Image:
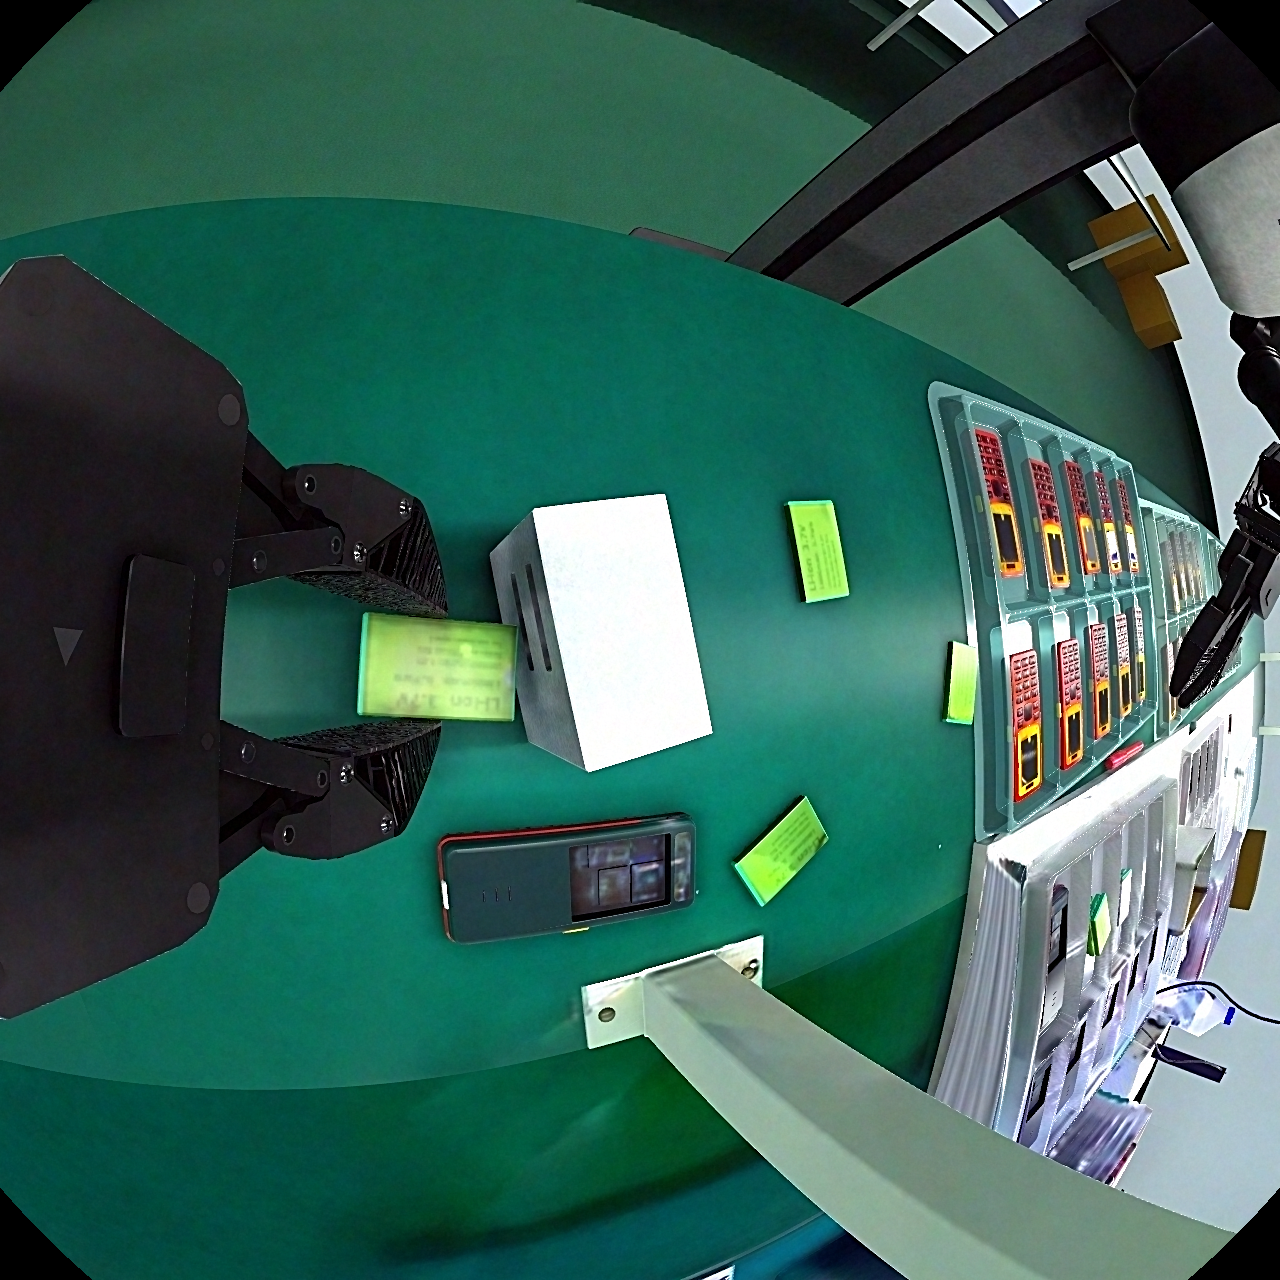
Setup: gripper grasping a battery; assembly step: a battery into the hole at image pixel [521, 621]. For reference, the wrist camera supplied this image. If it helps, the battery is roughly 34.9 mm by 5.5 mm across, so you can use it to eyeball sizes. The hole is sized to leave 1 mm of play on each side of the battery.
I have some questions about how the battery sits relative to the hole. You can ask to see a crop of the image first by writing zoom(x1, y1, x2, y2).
zoom(300, 530, 600, 830)
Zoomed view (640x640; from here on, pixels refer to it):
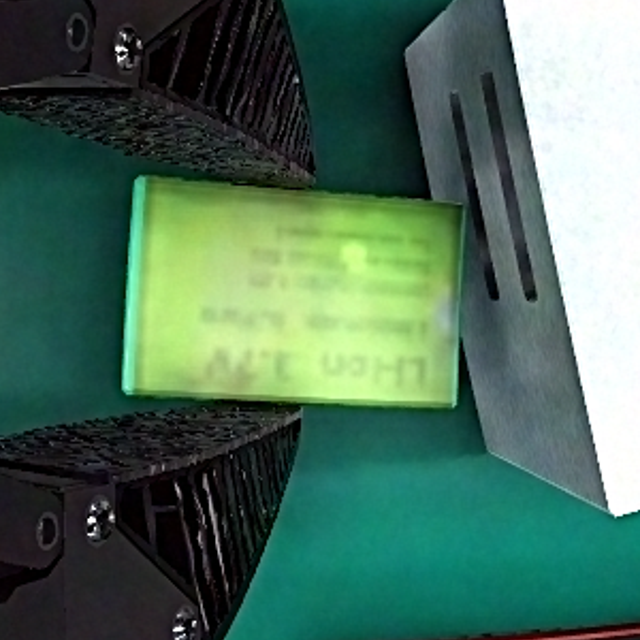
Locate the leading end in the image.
(458, 306)
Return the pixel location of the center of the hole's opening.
(473, 195)
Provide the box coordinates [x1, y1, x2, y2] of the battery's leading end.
[449, 202, 468, 410]
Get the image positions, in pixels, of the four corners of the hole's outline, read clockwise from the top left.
(448, 93), (457, 87), (500, 300), (489, 300)
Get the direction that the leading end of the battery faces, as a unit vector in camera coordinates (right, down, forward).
[0.88, 0.08, 0.48]
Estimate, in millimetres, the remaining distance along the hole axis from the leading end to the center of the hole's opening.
6.8 mm
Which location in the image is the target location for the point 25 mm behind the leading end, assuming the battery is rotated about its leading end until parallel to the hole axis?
(316, 338)
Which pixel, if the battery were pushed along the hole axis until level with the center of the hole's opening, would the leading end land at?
(496, 297)
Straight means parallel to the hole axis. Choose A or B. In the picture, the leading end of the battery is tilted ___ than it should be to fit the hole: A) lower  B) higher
A
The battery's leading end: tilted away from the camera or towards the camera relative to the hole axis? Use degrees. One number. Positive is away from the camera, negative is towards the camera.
4.4
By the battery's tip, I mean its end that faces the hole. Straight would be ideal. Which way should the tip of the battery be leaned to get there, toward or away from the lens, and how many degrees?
Toward the lens, 4.4°
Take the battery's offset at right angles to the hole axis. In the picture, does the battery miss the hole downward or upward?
It misses downward in the picture.
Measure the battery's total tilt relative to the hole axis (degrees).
16.2°
